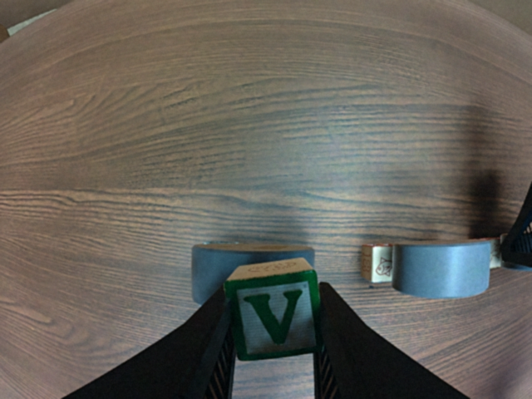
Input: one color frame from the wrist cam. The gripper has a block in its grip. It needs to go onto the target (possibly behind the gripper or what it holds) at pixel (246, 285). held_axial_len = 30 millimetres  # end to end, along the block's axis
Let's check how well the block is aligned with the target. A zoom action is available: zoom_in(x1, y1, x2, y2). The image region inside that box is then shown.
zoom_in(220, 230, 380, 390)
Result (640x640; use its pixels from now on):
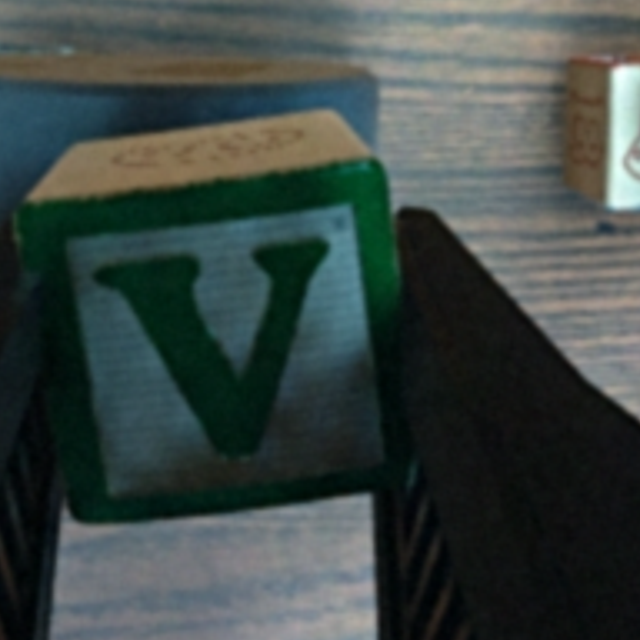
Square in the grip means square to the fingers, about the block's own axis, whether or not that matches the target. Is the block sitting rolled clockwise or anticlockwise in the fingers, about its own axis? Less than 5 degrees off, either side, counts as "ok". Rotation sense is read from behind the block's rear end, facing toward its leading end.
Anticlockwise
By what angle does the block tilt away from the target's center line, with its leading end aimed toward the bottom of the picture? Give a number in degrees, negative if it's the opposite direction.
-1
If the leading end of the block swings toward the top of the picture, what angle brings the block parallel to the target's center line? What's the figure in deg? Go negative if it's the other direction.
-1
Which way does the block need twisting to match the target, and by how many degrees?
Clockwise, 9°
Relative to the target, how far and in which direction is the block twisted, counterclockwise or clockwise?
It's twisted 9° counterclockwise.
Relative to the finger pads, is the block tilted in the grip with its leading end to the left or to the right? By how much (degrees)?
0 degrees
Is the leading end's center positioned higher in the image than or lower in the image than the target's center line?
Lower
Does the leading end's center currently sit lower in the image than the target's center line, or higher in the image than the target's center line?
Lower
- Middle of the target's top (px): [105, 220]
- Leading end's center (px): [220, 259]
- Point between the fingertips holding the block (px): [224, 259]
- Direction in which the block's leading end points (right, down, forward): [0.03, 0.10, 0.99]
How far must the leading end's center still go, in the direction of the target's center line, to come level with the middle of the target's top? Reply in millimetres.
Hard to tell from nearly end-on: probably 4 to 17 mm. A look from the side would settle it.
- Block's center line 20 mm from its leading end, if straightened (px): [222, 313]
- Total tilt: 2 degrees
